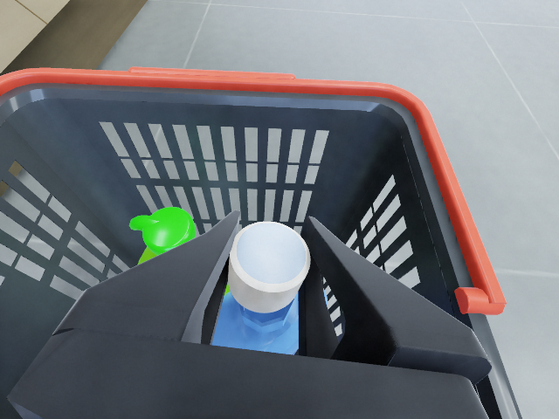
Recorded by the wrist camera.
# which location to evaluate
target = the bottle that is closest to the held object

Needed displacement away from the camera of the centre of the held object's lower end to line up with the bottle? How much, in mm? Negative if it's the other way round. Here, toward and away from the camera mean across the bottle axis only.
-6
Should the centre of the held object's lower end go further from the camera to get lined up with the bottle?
no
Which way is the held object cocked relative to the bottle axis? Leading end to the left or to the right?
left
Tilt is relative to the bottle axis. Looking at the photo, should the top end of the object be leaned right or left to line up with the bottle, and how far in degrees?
Left, 8°
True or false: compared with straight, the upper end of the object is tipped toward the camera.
False
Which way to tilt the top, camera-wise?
Toward the camera.
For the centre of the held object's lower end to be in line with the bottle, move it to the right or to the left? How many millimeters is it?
1 mm right
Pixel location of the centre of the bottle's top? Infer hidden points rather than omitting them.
(265, 296)
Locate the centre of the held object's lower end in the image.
(263, 278)
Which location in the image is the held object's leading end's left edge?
(227, 277)
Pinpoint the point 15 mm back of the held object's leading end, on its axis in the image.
(269, 260)
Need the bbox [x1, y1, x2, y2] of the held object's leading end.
[227, 248, 298, 313]
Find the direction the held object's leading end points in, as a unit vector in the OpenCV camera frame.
[-0.18, 0.64, 0.75]
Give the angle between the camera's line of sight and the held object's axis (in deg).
27
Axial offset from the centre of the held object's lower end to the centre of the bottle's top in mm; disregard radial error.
5 mm
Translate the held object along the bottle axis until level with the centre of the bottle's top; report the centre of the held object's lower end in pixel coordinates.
(263, 282)
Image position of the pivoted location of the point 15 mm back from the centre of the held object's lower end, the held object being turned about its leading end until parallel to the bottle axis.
(263, 265)
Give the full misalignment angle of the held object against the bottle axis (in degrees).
11
